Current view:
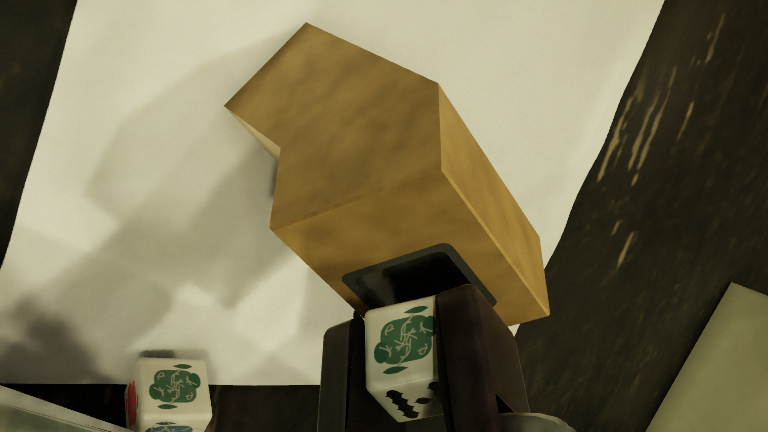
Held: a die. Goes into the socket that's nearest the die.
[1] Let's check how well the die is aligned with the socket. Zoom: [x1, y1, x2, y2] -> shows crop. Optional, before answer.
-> [290, 172, 550, 432]
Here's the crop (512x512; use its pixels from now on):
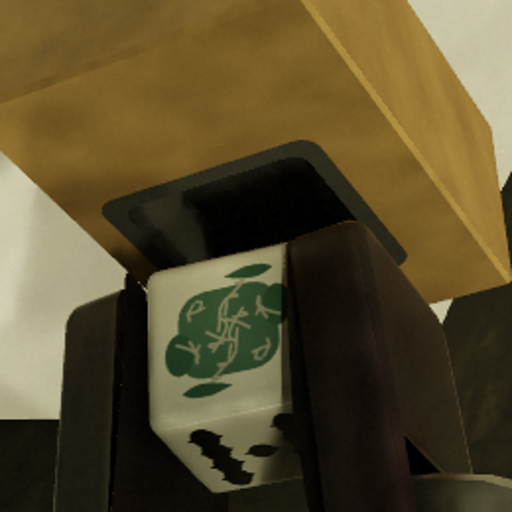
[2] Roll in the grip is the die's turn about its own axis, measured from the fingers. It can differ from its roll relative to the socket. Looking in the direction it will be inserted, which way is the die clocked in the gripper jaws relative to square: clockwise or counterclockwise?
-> Clockwise
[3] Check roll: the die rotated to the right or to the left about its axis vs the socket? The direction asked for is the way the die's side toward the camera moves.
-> Right
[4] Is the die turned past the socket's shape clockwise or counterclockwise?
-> clockwise
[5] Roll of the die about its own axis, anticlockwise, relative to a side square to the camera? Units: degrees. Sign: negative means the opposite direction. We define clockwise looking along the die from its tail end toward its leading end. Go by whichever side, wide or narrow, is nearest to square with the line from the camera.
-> +16
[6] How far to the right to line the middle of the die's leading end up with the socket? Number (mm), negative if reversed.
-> +0.5
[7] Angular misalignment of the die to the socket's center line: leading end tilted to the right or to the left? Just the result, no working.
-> Left
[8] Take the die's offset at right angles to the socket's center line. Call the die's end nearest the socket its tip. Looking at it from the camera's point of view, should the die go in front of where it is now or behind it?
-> behind
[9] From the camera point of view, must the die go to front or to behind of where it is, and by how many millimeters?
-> To behind, 2.1 mm
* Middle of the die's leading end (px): (252, 291)
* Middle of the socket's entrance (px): (256, 234)
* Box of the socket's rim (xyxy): [120, 152, 388, 306]
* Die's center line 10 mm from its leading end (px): (259, 387)
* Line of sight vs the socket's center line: 55°
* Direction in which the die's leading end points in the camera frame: [-0.04, -0.79, 0.61]
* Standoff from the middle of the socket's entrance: 8.0 mm
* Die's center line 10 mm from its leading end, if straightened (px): (253, 385)
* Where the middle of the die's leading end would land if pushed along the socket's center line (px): (251, 222)
